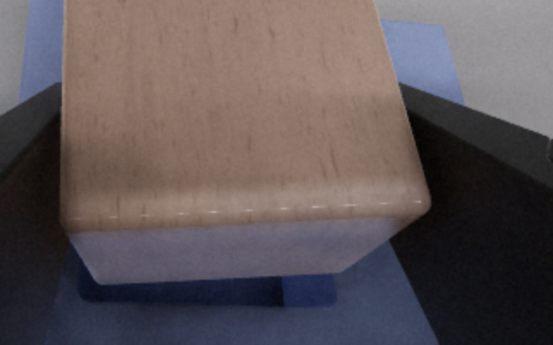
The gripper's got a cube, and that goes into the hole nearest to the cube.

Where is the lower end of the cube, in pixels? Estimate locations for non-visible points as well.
(206, 154)

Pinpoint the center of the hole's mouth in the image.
(205, 168)

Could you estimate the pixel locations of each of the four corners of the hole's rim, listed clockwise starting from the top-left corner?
(89, 46), (304, 64), (338, 308), (76, 301)

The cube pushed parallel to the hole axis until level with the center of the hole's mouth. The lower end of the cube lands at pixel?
(197, 164)

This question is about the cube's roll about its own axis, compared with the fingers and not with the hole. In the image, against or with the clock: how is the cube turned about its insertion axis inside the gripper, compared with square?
against the clock

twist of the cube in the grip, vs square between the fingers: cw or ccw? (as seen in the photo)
ccw

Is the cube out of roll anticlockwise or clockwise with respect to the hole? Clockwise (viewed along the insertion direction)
Anticlockwise

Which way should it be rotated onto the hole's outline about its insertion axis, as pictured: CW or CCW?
CW

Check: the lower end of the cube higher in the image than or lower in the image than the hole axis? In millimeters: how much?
Higher, 0.7 mm

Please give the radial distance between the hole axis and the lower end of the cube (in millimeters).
1.7 mm
